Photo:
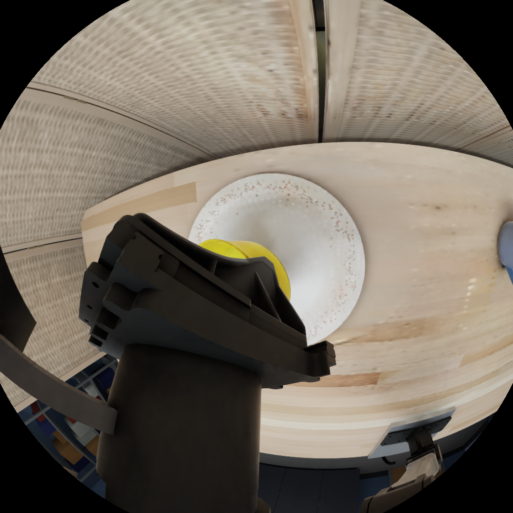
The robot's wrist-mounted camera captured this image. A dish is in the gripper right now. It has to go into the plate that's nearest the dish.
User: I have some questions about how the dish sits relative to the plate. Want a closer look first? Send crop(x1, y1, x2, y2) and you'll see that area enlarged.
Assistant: crop(190, 130, 510, 450)
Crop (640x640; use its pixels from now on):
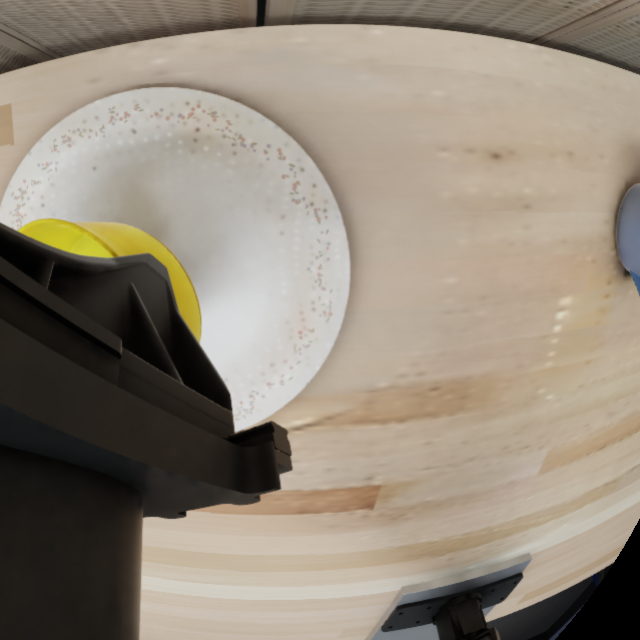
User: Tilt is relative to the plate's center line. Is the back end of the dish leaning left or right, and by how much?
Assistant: Left, 22°
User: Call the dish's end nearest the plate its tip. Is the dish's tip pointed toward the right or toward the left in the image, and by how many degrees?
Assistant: Toward the right, 22°
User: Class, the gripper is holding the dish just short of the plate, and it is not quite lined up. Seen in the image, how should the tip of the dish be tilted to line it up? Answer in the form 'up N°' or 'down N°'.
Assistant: down 4°
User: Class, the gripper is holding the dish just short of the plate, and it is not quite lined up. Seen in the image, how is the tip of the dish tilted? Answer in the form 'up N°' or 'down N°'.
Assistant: up 4°
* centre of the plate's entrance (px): (154, 287)
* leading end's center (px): (127, 308)
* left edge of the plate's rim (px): (0, 274)
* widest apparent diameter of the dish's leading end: 168 px
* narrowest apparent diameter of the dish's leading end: 121 px
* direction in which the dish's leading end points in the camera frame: [0.61, -0.23, 0.76]
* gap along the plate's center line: 48.1 mm
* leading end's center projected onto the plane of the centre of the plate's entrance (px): (148, 285)
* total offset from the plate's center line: 4.2 mm
